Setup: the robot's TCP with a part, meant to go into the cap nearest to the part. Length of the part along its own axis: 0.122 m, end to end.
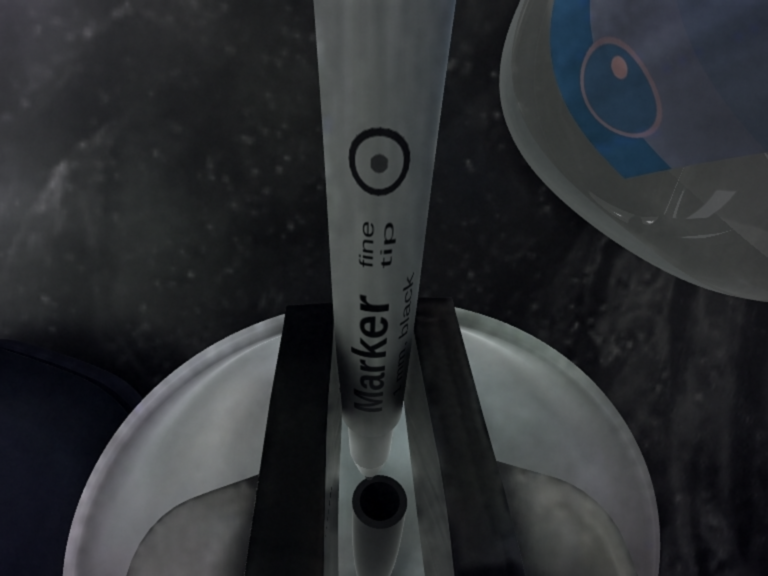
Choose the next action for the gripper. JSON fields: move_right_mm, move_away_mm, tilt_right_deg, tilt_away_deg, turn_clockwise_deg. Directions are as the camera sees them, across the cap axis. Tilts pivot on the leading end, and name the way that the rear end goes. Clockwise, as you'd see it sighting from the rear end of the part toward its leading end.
{"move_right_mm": 2.9, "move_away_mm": -3.3, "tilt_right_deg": 0, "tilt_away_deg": 12, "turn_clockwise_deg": 0}
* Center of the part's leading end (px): (369, 477)
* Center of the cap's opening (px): (379, 500)
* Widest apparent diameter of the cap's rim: 40 px
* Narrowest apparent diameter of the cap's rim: 39 px
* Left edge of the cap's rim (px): (359, 499)
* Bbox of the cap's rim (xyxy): [359, 481, 399, 520]
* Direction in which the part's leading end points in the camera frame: [-0.04, 0.67, 0.74]
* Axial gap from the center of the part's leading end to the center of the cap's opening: 4 mm
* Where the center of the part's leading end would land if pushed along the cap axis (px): (368, 486)
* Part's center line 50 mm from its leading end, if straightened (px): (379, 312)
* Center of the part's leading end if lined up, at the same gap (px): (380, 491)
